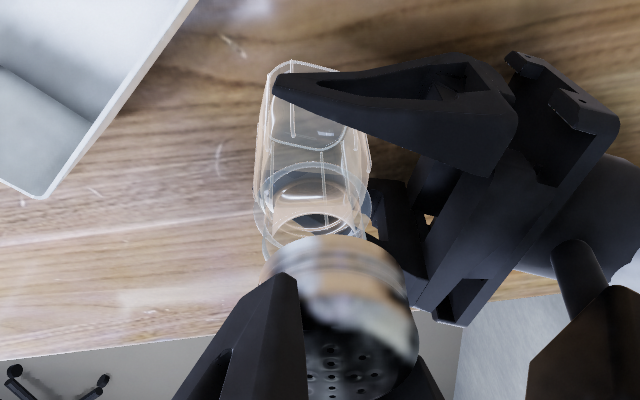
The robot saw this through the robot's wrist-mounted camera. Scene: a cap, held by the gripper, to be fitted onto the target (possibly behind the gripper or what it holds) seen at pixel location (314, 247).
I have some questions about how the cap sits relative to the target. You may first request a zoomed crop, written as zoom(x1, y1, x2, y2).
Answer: zoom(150, 70, 480, 400)
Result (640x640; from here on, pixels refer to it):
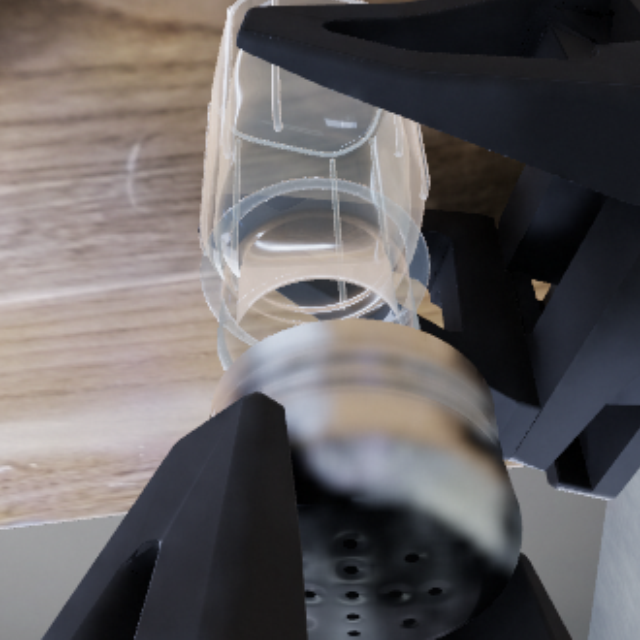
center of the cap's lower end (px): (352, 423)
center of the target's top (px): (319, 344)
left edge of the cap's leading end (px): (212, 425)
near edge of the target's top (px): (312, 264)
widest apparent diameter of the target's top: 203 px
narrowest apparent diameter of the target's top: 147 px
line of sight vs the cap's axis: 49°
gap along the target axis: 22 mm
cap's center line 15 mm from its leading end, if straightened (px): (362, 536)
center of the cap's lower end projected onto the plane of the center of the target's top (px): (341, 300)

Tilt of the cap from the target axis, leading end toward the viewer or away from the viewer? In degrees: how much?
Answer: 1° away

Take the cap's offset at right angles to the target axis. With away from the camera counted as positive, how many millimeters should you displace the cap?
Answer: 8 mm

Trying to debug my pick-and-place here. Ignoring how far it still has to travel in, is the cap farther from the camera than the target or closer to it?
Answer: Closer

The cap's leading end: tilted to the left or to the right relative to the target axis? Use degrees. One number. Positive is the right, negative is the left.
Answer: +4

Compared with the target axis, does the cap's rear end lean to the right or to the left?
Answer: left
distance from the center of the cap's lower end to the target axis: 9 mm
